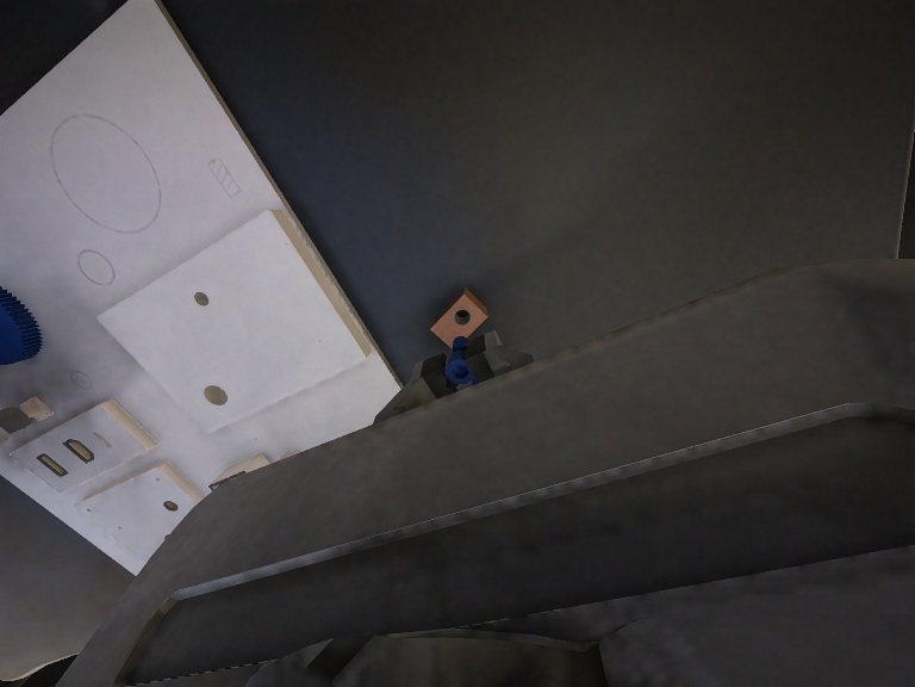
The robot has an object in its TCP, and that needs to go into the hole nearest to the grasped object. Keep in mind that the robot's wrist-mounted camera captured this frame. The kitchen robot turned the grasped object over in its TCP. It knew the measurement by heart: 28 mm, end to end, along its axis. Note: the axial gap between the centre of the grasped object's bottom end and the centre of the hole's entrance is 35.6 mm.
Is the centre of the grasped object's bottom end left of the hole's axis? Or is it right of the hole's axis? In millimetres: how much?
0.0 mm

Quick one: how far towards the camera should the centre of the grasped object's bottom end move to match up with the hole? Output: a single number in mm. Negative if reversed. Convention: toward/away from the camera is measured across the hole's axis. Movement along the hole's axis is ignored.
3.3

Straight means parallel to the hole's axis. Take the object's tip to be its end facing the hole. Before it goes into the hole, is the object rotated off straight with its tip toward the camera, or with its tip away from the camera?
It's rotated with its tip toward the camera.

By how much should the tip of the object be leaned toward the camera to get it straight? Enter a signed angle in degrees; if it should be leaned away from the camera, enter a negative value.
-6°

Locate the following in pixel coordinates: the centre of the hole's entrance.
(462, 317)

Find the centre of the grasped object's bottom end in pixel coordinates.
(460, 342)

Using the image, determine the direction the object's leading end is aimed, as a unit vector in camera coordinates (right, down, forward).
[0.04, -0.46, 0.89]

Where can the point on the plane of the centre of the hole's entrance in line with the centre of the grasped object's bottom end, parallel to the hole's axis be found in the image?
(461, 322)
